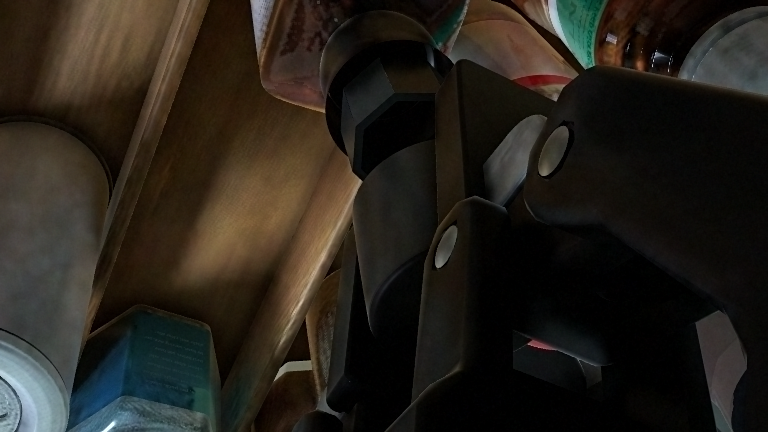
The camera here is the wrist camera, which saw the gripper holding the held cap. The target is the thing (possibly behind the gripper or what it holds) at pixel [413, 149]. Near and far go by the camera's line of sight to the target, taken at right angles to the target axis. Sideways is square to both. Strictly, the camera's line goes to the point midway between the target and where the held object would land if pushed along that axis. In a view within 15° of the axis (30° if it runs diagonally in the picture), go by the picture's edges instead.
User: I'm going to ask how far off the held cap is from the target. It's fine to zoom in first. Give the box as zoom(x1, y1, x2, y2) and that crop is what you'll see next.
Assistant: zoom(260, 0, 620, 360)
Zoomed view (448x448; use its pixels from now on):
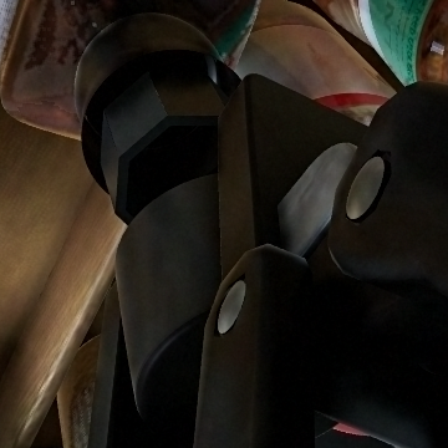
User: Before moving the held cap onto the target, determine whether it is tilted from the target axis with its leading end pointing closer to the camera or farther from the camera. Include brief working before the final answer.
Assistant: Leading end at (222, 256)
10 mm back along its center line: (240, 316)
If it were straight, that would be at (242, 301)
The difference has a component of 14.6 px farther from the camera
At about 7.2 px/mm, that's 14.6 / 7.2 = 2.0 mm
Its rear end leans asin(2.0 / 10) = 12° that way, so its leading end points closer to the camera
So: closer
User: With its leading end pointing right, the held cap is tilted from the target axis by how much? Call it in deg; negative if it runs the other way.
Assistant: 5
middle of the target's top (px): (191, 186)
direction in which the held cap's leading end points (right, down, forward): [-0.16, -0.69, 0.71]
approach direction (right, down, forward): [-0.17, -0.51, 0.84]
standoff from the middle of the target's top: 18.4 mm
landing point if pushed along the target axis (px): (192, 186)
